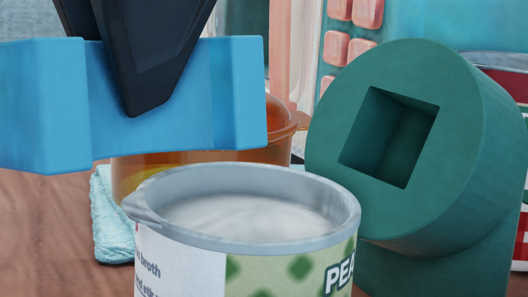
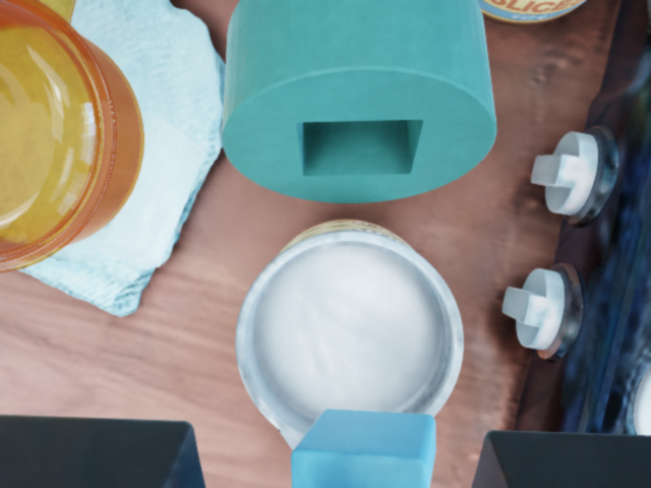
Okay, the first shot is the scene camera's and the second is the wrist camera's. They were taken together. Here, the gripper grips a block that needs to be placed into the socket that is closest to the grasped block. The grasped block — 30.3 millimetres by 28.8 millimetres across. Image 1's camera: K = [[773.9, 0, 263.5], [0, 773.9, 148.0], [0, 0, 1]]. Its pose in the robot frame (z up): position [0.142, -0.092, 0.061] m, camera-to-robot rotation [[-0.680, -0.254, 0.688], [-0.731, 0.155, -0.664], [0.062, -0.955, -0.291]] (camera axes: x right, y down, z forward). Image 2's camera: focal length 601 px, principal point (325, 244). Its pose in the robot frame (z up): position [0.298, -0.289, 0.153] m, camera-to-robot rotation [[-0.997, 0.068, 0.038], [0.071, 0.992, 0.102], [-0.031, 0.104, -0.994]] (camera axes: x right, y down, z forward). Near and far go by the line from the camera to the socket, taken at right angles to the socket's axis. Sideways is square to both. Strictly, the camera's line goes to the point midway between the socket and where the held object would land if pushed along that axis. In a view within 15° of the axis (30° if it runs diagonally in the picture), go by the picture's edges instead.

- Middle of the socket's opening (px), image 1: (386, 135)
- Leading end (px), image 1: (231, 91)
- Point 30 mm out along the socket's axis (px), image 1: (333, 106)
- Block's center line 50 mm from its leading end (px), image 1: (62, 103)
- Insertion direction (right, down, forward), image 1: [0.66, 0.28, 0.70]
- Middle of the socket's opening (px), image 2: (358, 150)
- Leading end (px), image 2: (367, 430)
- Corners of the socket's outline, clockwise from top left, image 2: (296, 122), (423, 119), (410, 173), (303, 176)
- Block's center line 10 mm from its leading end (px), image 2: (368, 470)
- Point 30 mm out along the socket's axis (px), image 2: (361, 257)
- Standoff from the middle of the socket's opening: 71 mm
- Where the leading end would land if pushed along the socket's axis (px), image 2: (358, 167)
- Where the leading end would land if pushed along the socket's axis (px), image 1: (375, 162)
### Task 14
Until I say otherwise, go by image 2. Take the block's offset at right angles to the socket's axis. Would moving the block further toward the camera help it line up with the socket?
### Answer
Yes
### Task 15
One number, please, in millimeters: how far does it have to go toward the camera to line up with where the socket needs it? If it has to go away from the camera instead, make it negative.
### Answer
+10 mm
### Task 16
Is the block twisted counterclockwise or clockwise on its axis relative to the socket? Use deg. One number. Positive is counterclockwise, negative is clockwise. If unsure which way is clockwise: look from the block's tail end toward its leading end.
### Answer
13.3
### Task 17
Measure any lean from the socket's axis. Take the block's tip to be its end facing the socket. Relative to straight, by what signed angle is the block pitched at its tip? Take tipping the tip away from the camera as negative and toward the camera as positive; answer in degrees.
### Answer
+23.1°
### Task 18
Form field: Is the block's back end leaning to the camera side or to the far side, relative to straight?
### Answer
The back end leans 23.1° to the far side.
